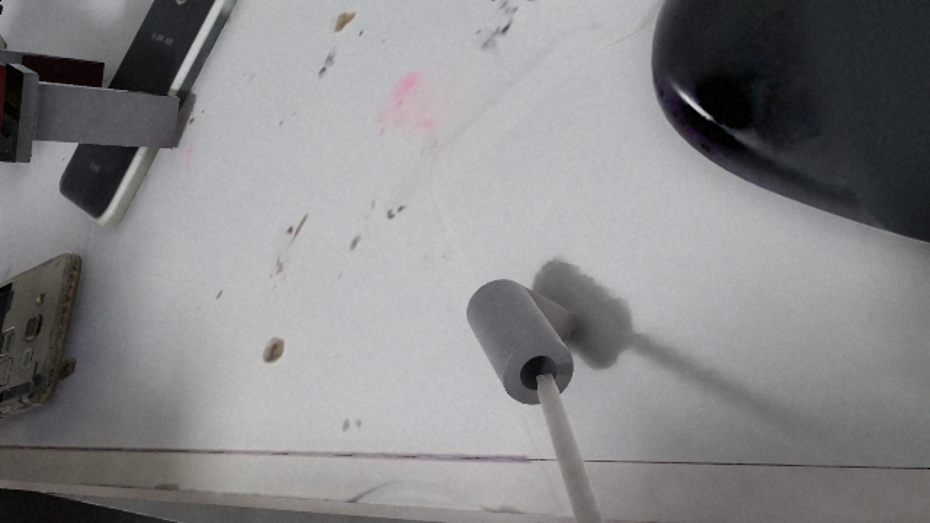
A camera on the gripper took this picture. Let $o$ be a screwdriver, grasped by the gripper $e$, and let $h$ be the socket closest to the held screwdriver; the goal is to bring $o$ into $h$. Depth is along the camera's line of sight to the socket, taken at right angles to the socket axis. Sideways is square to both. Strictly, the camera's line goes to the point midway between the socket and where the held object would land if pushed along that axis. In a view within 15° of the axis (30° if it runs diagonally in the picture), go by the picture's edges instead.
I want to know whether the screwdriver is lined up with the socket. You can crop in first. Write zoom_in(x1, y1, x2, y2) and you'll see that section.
zoom_in(460, 290, 610, 440)
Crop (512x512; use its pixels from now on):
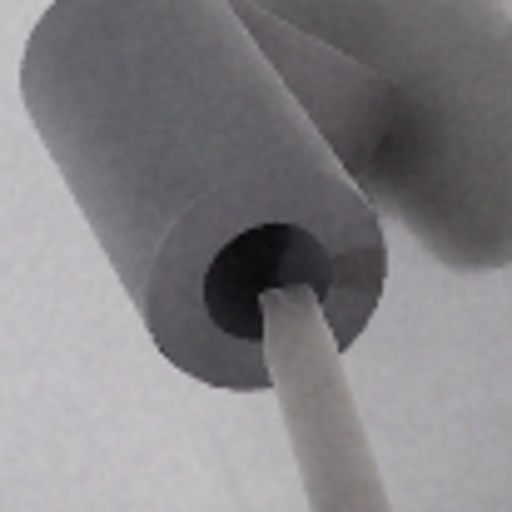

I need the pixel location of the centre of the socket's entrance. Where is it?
(267, 282)

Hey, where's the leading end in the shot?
(281, 291)

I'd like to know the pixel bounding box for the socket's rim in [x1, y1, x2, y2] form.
[203, 223, 331, 340]

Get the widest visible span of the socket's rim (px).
134

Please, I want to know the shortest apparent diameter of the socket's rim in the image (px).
110

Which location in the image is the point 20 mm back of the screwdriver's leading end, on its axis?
(317, 403)

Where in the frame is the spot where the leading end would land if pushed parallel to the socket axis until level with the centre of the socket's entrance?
(256, 252)

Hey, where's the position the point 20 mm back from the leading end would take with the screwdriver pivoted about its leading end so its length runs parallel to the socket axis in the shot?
(377, 442)

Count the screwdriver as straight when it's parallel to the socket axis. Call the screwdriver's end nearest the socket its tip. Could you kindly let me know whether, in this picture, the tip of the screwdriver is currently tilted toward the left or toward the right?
The tip is tilted toward the right.

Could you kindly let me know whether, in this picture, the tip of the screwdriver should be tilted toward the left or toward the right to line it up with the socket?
The tip should be tilted toward the left.

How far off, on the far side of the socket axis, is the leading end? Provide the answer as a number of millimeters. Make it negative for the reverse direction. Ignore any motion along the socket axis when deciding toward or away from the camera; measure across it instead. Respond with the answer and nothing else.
-3

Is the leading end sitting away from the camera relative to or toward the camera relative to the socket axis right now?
toward

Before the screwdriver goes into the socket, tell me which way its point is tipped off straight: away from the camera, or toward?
Away

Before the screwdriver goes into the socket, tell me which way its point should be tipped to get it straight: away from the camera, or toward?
Toward
